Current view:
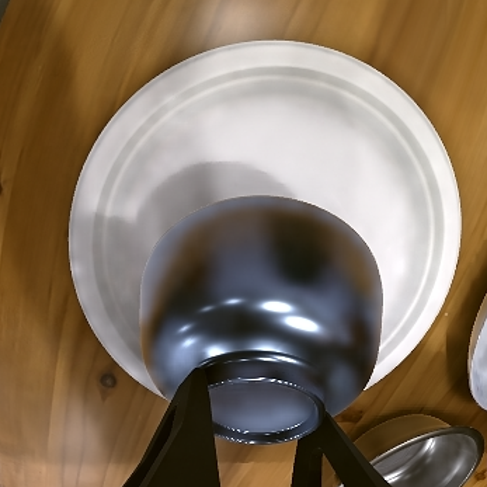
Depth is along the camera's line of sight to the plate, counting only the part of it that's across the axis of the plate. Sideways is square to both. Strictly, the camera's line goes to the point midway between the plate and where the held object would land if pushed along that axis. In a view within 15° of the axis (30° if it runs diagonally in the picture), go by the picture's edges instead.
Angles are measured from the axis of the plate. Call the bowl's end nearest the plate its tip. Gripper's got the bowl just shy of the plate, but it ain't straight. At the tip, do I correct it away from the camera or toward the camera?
Away

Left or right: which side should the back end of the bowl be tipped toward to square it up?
Right

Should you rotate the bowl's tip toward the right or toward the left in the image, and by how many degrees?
Toward the left, 15°

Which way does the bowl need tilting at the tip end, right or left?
Left

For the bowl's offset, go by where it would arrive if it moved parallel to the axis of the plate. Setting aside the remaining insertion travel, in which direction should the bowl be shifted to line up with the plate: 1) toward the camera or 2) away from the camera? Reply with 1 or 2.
1

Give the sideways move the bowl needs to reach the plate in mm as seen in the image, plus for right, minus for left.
+18.8 mm

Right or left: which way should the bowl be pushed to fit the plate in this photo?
It should be pushed to the right.

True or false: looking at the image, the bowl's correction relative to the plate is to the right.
True
